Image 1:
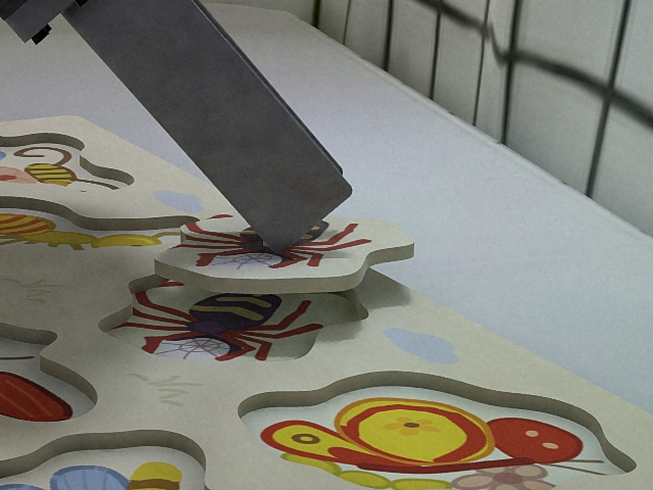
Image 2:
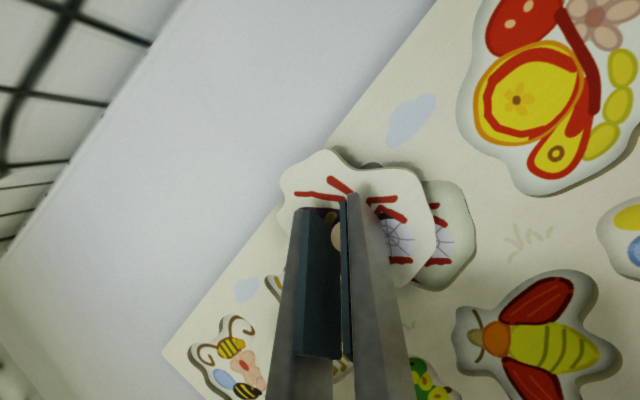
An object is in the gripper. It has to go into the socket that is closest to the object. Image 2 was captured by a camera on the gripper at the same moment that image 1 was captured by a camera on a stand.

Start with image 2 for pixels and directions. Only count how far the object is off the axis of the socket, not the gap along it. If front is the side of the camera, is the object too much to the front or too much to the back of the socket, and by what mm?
Too much to the front, 1 mm.
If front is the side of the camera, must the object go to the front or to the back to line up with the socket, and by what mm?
To the back, 1 mm.
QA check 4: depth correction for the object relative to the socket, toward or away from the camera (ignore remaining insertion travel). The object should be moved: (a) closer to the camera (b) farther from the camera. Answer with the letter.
b
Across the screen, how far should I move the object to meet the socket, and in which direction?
17 mm to the right
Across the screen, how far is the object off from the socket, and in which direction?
17 mm to the left
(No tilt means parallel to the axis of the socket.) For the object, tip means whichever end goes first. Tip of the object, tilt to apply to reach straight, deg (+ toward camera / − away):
-4°
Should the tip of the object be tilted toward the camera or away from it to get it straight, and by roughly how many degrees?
Away from the camera, 4°
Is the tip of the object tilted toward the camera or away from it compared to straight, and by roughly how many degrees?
Toward the camera, 4°
